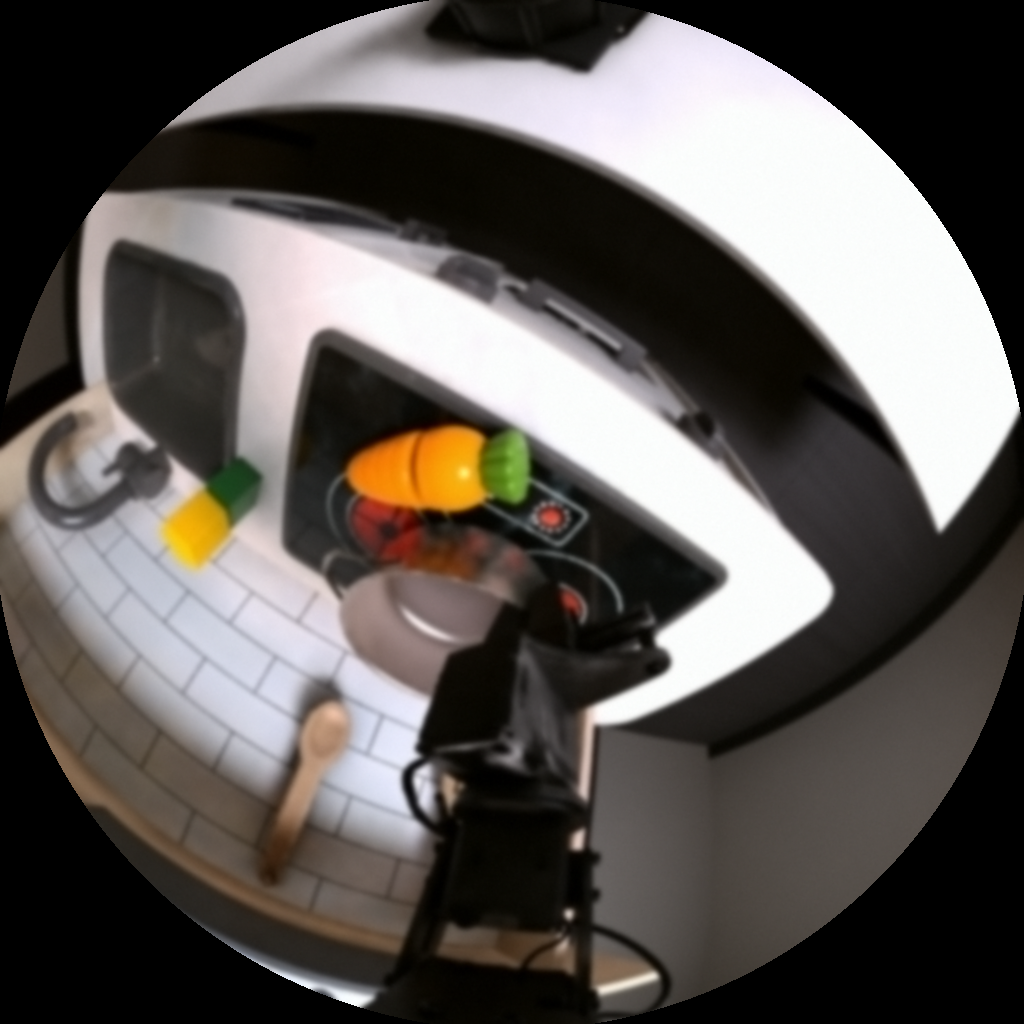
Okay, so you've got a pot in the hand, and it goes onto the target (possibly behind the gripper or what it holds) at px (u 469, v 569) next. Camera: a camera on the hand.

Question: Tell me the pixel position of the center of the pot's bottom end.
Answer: (464, 590)

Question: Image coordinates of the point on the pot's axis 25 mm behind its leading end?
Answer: (455, 619)

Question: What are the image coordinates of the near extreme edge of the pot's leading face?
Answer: (486, 529)

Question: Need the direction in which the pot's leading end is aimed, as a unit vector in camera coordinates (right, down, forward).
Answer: [0.13, -0.52, 0.84]

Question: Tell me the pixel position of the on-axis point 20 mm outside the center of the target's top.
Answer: (460, 593)

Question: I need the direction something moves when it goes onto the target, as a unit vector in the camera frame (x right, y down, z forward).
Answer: [0.17, -0.58, 0.80]

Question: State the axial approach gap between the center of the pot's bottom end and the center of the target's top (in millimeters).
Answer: 10.1

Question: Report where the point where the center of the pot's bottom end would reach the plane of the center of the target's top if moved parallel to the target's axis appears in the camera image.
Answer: (468, 578)

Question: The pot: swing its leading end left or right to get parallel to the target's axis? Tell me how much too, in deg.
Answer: 1° right

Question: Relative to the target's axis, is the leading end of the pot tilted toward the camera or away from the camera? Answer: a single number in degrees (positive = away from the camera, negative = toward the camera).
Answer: +5

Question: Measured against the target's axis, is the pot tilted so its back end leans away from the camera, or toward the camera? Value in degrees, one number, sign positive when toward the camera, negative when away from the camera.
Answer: +5

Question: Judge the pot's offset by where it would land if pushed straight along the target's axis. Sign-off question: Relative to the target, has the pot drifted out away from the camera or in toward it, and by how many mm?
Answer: Out away from the camera, 8.5 mm

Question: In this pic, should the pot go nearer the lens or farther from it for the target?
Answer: Nearer

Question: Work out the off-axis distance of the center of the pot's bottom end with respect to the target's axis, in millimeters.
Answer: 8.7
